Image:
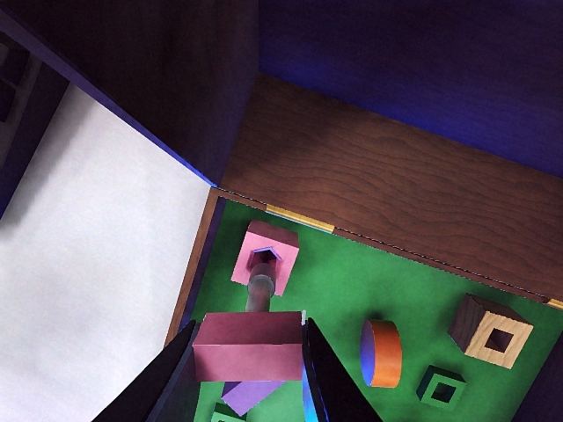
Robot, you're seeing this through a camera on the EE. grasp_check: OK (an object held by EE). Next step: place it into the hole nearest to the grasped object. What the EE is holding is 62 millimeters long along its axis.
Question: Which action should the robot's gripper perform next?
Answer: It's lined up and straight, so slide it straight in.
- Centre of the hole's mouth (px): (264, 264)
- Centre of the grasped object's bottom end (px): (263, 274)
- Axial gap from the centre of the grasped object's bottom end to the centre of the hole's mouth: 11.9 mm
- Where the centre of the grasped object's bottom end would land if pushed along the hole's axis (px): (265, 265)
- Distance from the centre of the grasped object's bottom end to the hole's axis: 0.3 mm
